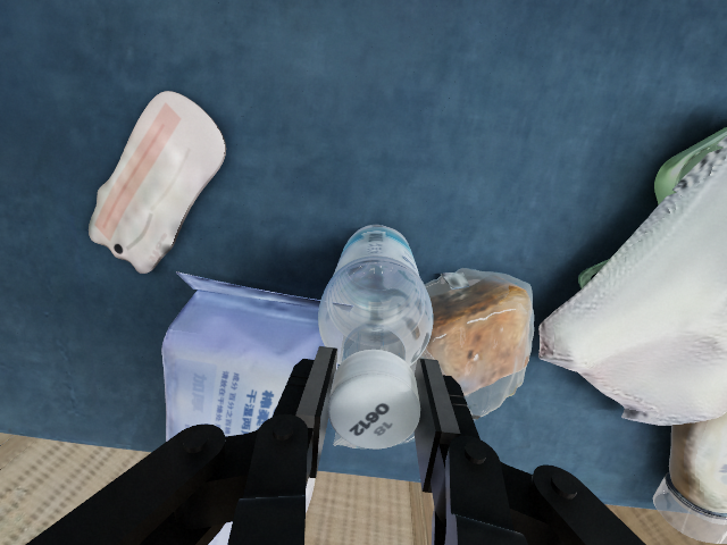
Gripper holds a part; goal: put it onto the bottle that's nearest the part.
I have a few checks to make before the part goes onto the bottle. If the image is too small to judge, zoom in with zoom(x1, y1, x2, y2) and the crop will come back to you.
zoom(310, 330, 430, 450)
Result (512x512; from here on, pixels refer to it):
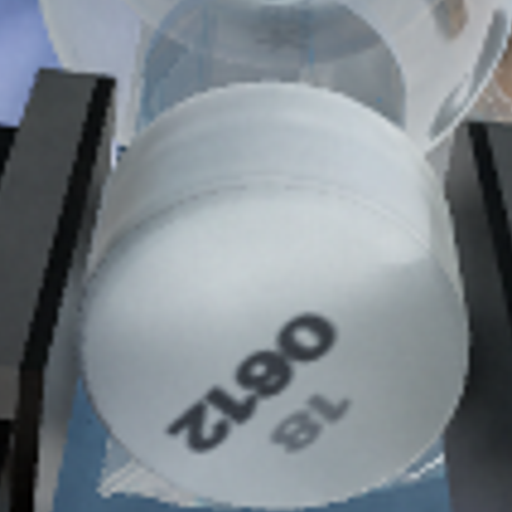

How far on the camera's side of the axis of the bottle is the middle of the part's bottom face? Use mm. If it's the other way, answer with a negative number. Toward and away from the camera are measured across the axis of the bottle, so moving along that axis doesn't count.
-2

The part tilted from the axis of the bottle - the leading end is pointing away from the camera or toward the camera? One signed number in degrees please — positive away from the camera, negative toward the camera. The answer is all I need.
0.4

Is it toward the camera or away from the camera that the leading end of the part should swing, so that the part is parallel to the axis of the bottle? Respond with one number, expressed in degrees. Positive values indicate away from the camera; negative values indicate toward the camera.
-0.4

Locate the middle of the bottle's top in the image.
(269, 186)

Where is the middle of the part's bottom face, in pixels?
(272, 228)

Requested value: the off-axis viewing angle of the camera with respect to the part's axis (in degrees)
37.2 degrees

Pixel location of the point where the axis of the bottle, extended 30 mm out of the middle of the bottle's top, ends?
(261, 460)

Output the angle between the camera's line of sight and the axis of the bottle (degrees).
36.1 degrees

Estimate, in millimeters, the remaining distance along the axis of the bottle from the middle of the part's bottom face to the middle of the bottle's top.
3 mm

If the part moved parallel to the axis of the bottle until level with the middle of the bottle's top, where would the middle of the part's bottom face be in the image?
(273, 209)
